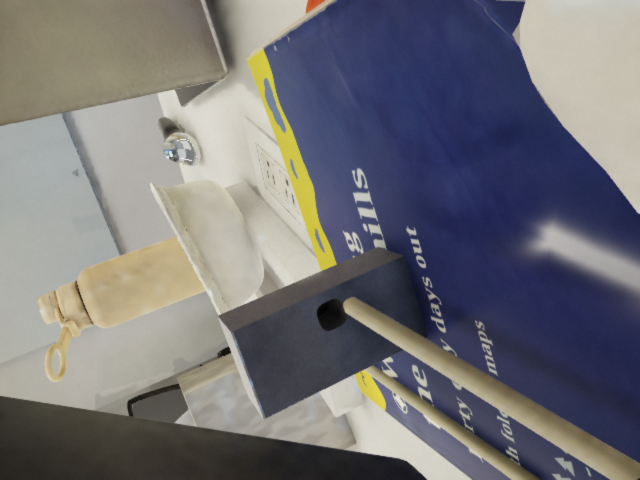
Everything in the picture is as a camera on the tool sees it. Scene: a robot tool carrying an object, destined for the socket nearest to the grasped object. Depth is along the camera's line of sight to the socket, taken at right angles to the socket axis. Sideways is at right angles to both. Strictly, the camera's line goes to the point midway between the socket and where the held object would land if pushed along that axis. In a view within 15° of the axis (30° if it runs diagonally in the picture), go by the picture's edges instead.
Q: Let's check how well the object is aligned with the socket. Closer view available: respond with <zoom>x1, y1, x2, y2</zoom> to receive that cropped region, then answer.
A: <zoom>280, 220, 400, 340</zoom>
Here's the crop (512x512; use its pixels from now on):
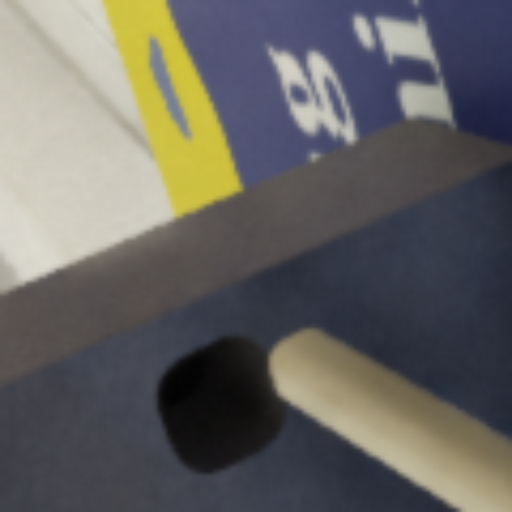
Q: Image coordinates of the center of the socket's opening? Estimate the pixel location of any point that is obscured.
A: [221, 404]
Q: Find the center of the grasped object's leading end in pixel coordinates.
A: [301, 363]
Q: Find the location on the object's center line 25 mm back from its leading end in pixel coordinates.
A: [478, 471]
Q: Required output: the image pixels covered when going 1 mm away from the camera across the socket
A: 11.5
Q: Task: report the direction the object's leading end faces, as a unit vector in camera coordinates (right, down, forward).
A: [-0.43, -0.19, 0.88]
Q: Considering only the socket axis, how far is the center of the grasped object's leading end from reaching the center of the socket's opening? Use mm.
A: 8.2 mm
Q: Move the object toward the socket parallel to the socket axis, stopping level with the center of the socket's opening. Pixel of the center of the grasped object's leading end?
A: [258, 340]
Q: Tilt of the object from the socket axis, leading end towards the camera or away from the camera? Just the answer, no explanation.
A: towards
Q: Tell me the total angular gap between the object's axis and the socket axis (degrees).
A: 6.0 degrees
